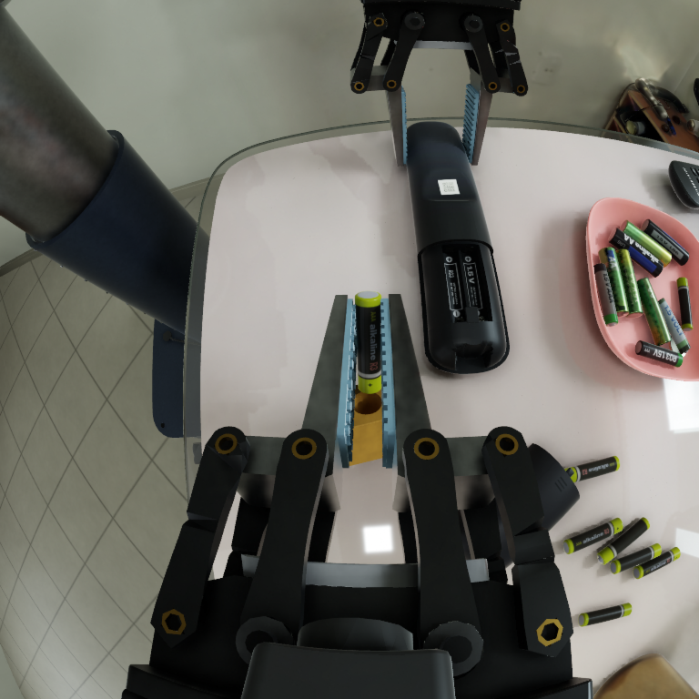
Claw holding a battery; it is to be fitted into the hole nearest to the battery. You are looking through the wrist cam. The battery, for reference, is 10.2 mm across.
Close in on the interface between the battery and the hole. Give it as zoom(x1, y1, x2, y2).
zoom(300, 310, 430, 440)
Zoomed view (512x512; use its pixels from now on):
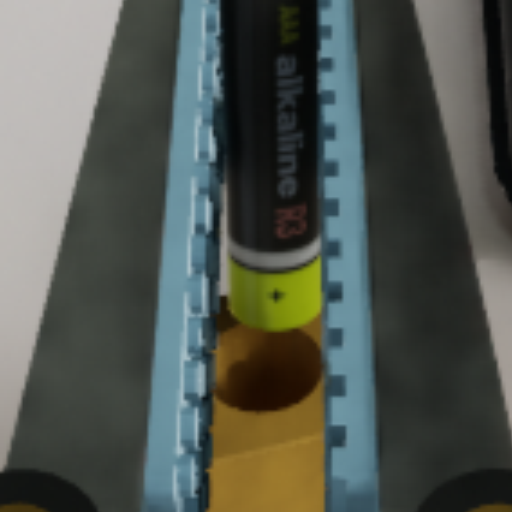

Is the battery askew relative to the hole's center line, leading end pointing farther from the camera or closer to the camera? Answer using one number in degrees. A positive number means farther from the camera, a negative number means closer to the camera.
-10.6

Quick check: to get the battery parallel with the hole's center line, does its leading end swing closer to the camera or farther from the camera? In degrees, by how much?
10.6° farther

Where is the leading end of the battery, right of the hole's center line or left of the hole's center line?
Right

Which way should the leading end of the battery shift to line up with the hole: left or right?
Left

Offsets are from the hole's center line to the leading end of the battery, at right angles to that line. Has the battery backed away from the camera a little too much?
Yes

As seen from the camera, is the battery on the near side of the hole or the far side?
far

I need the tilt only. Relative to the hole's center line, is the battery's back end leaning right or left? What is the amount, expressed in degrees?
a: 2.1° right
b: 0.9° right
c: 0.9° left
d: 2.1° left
a
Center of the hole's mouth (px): x=262, y=365
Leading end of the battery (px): x=275, y=314
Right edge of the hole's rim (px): x=323, y=361
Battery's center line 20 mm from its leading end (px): x=273, y=157
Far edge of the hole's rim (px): x=259, y=320
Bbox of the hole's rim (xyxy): [201, 321, 323, 412]
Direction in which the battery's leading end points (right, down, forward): [0.04, 0.87, 0.49]
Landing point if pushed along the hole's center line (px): x=275, y=320
